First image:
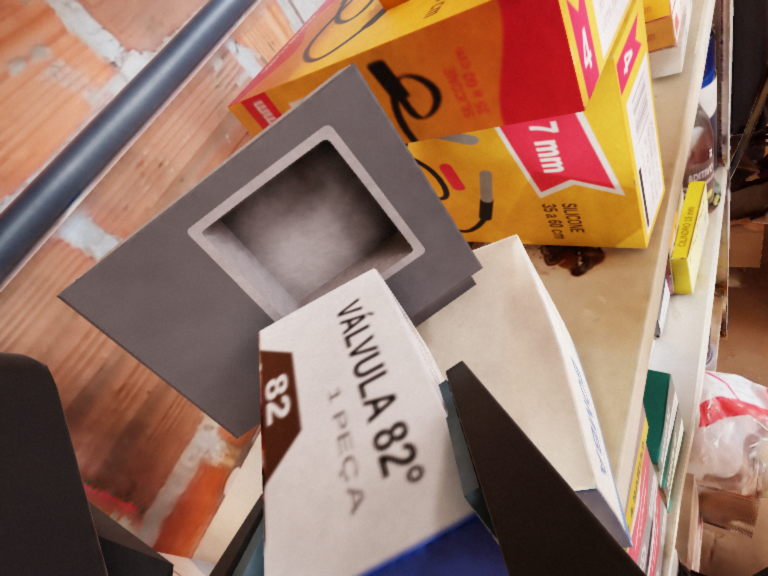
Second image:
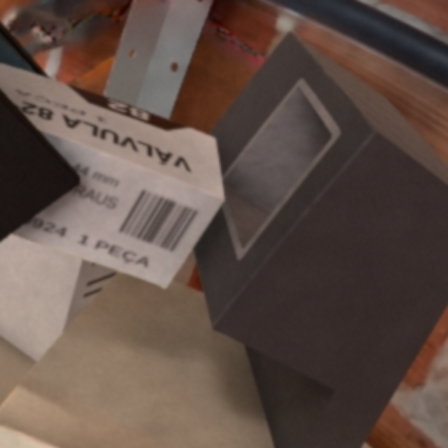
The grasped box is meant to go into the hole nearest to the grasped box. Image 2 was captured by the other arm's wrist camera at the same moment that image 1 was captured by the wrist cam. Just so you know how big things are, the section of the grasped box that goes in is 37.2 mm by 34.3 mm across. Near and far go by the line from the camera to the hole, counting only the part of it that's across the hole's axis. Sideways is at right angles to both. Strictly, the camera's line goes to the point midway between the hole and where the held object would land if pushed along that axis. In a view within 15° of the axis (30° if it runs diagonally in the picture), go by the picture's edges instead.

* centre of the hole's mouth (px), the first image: (313, 241)
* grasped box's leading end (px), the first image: (348, 340)
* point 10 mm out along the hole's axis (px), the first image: (314, 254)
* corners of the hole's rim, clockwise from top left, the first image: (200, 232), (330, 132), (413, 250), (298, 333)
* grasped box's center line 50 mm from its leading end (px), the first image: (392, 494)
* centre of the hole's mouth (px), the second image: (271, 162)
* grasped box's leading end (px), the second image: (191, 211)
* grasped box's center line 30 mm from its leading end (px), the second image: (97, 175)
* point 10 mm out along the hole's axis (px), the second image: (242, 145)
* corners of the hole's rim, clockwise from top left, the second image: (298, 86), (335, 137), (242, 249), (220, 184)
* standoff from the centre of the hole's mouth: 6.5 mm
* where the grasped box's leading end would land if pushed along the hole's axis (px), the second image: (210, 221)
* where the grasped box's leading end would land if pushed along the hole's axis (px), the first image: (346, 329)
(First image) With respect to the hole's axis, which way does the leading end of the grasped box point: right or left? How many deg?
left, 3°
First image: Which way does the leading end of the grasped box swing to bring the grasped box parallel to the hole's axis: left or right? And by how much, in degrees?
right, 3°
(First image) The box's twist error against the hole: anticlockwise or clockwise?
The twist error is clockwise.
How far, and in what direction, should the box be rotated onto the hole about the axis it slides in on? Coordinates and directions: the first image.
7 degrees counterclockwise
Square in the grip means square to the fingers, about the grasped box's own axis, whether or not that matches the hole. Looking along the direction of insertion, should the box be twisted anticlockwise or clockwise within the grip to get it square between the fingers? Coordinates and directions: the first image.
anticlockwise
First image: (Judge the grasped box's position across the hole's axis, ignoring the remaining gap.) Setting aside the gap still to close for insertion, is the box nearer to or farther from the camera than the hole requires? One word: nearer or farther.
farther
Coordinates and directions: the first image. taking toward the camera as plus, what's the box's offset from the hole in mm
-28.4 mm
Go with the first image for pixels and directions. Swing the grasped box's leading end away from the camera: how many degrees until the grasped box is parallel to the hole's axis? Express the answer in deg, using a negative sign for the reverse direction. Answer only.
+5
